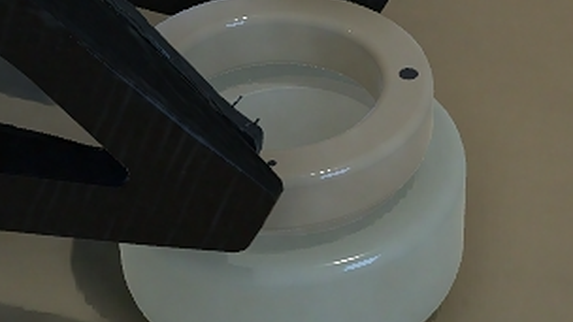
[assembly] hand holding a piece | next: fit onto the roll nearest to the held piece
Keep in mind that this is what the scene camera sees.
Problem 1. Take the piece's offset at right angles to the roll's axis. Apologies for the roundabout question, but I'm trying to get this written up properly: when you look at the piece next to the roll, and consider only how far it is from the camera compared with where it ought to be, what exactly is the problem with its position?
It's too far from the camera

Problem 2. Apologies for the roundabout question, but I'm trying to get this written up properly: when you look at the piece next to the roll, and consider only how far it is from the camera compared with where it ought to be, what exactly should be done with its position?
Move it closer to the camera

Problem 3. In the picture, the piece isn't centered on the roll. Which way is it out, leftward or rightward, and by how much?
Leftward, 1.7 mm
